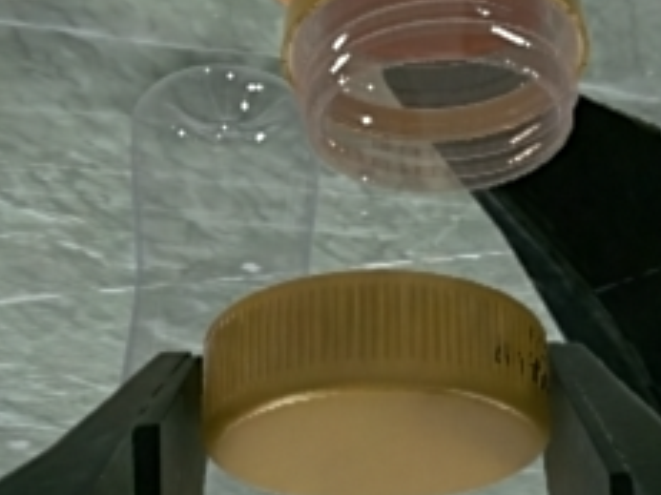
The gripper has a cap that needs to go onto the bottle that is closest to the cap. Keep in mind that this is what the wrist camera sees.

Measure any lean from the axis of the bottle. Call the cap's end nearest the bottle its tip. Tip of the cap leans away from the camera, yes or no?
Yes
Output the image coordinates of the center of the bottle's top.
(439, 131)
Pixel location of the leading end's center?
(377, 350)
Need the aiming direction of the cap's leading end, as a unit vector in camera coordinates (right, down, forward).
[-0.04, -0.88, 0.47]
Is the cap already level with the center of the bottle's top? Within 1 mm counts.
no
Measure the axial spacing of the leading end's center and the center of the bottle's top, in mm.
30
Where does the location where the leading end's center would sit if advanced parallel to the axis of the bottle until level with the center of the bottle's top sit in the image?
(371, 134)
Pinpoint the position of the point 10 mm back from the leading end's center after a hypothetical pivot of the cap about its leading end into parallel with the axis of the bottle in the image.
(379, 431)
